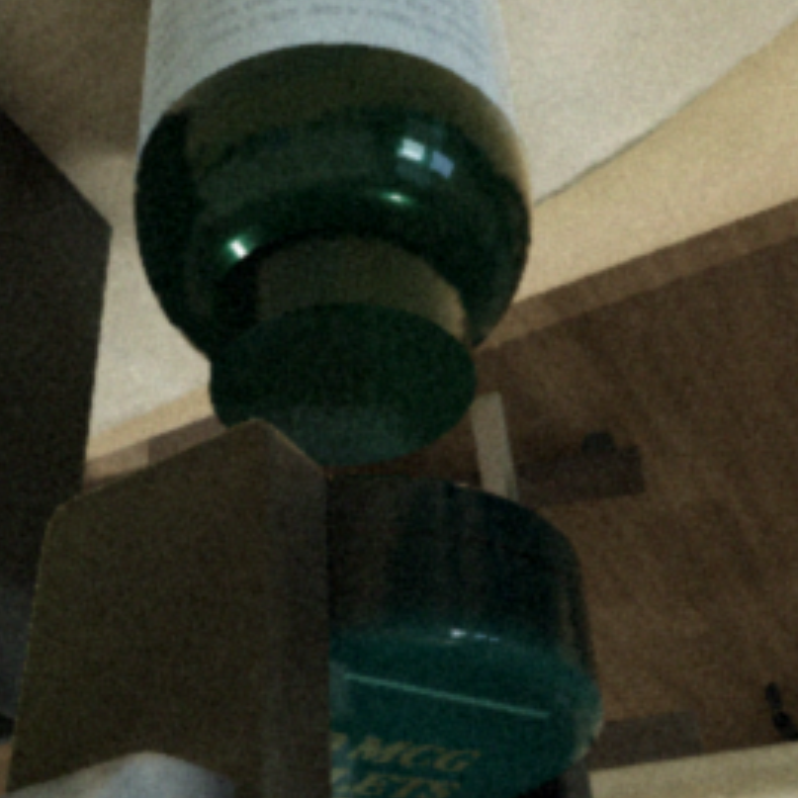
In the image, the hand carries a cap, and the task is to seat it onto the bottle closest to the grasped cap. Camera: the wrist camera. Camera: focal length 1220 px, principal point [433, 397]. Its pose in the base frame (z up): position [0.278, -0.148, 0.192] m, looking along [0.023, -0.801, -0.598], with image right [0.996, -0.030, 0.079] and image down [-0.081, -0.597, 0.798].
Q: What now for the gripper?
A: Move the cap 15 mm away from the camera. Then push it straight on.
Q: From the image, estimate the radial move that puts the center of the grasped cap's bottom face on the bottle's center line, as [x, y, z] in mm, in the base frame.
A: [-1.2, -14.9, 0.0]
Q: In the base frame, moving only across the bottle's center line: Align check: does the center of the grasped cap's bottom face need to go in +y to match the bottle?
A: No
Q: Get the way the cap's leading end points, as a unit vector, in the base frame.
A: [0.00, -0.01, -1.00]
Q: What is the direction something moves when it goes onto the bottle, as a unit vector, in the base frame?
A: [0.00, 0.00, -1.00]
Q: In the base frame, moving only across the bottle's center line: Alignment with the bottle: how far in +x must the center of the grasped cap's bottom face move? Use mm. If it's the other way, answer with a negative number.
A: -1
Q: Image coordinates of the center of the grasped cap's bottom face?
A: [355, 598]
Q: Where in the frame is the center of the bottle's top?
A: [343, 391]
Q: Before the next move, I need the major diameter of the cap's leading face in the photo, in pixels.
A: 461 px
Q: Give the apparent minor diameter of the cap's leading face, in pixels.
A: 222 px
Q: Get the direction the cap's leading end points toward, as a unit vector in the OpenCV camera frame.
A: [-0.08, -0.79, 0.61]
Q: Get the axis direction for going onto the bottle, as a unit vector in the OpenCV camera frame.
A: [-0.08, -0.80, 0.60]
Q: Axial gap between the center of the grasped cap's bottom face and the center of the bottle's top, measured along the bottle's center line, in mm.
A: 34 mm
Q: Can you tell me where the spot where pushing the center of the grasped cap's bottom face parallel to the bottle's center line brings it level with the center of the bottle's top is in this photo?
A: [342, 304]
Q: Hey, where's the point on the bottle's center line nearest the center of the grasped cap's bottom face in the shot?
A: [355, 670]
